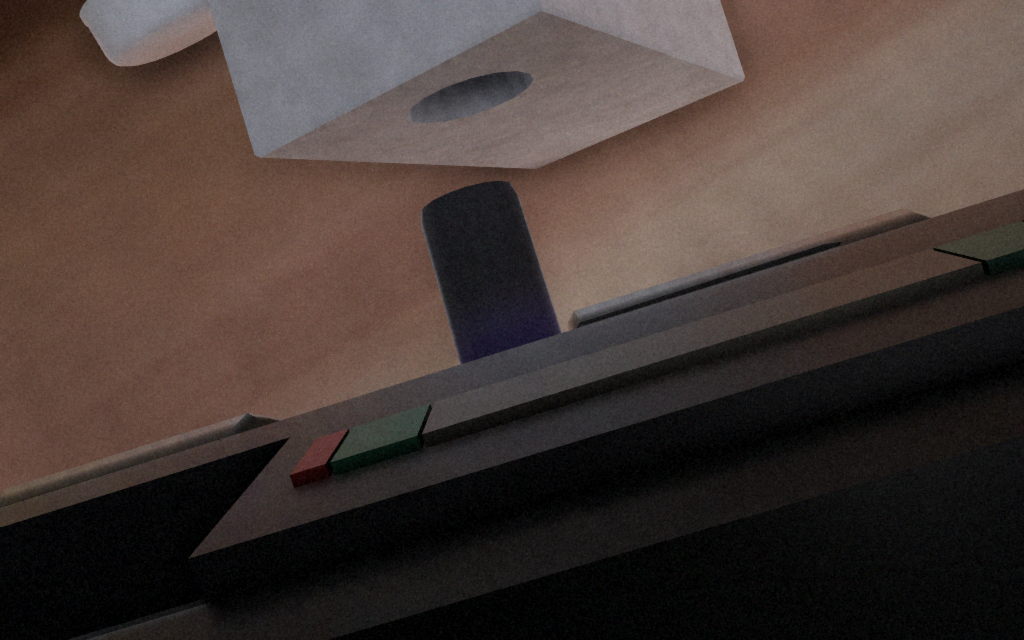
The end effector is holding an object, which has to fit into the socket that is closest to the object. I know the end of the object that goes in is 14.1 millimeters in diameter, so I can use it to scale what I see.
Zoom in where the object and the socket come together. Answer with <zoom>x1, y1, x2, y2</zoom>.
<zoom>240, 0, 670, 430</zoom>
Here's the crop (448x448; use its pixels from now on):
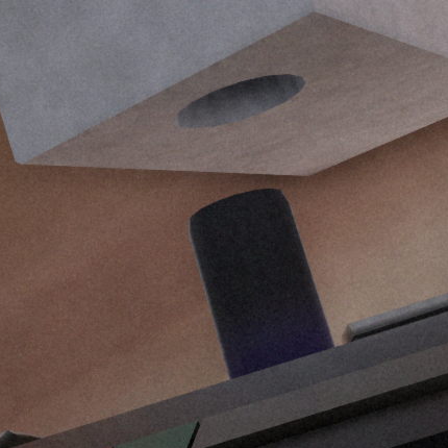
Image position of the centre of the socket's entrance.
(240, 102)
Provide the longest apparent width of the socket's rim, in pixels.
137 px
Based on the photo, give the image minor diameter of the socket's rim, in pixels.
37 px
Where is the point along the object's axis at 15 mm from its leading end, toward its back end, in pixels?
(270, 315)
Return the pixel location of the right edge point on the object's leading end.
(286, 192)
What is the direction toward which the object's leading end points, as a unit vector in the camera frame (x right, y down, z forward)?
[-0.30, -0.95, 0.12]
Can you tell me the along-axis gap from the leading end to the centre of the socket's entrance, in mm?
13.3 mm
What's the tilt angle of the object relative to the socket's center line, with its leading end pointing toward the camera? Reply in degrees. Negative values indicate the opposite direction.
-4.8
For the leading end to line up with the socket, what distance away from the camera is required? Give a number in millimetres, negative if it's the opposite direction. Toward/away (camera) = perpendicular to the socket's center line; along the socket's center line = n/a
0.2
